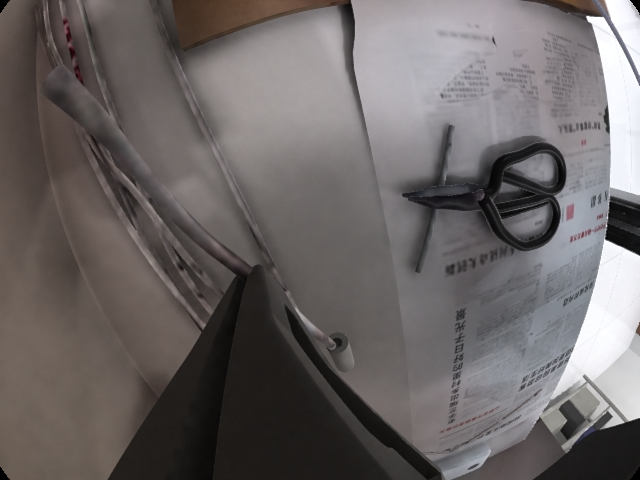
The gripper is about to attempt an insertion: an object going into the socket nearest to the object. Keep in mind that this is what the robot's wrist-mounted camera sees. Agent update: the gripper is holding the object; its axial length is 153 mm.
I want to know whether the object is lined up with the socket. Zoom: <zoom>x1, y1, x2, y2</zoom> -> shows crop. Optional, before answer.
<zoom>280, 300, 380, 400</zoom>
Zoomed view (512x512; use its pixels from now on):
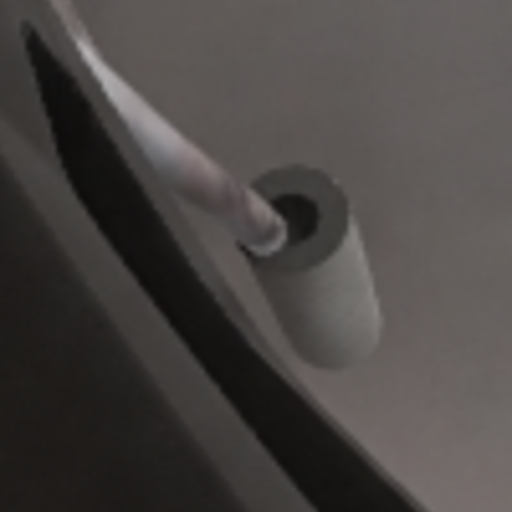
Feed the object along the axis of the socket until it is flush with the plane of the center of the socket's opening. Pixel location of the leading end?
(270, 245)
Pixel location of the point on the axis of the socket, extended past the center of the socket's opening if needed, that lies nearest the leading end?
(286, 205)
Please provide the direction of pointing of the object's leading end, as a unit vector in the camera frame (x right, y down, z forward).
[0.35, 0.56, 0.75]
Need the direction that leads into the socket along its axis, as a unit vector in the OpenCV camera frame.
[0.19, 0.66, 0.72]
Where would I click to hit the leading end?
(265, 233)
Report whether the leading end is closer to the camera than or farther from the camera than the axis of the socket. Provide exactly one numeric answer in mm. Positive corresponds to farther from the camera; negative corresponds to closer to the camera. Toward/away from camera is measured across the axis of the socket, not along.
-2.1
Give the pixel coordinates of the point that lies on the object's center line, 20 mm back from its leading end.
(197, 184)
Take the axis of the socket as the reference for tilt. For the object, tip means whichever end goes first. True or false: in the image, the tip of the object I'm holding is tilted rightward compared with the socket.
True
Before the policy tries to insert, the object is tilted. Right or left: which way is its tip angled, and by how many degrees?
Right, 11 degrees
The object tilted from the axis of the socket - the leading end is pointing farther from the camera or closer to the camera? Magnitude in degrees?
2 degrees farther
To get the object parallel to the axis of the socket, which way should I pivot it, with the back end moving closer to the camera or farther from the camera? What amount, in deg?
2 degrees farther
